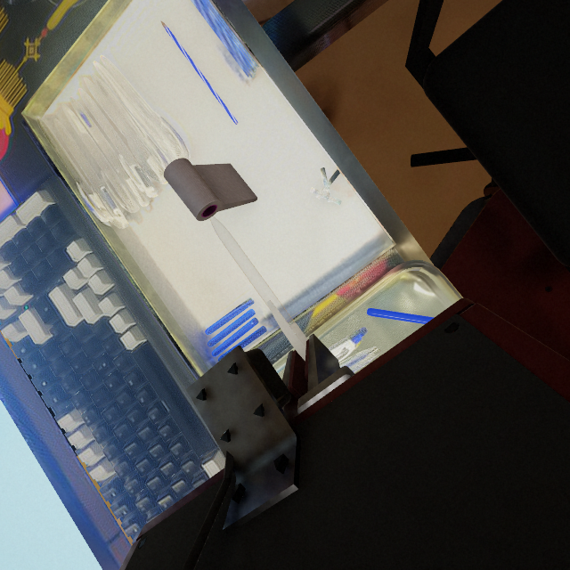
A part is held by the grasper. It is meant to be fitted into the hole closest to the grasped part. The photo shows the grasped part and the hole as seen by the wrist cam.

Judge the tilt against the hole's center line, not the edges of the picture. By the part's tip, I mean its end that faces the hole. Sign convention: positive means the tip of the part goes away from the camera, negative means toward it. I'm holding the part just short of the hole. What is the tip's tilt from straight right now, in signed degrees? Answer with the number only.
10
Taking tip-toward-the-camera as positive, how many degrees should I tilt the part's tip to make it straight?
10 degrees
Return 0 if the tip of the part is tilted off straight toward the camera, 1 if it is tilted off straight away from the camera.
1
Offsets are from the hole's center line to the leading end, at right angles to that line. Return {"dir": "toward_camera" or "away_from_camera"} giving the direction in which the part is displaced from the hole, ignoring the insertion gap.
{"dir": "away_from_camera"}
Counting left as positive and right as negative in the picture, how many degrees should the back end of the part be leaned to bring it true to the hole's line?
-2°
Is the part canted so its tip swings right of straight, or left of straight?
Right
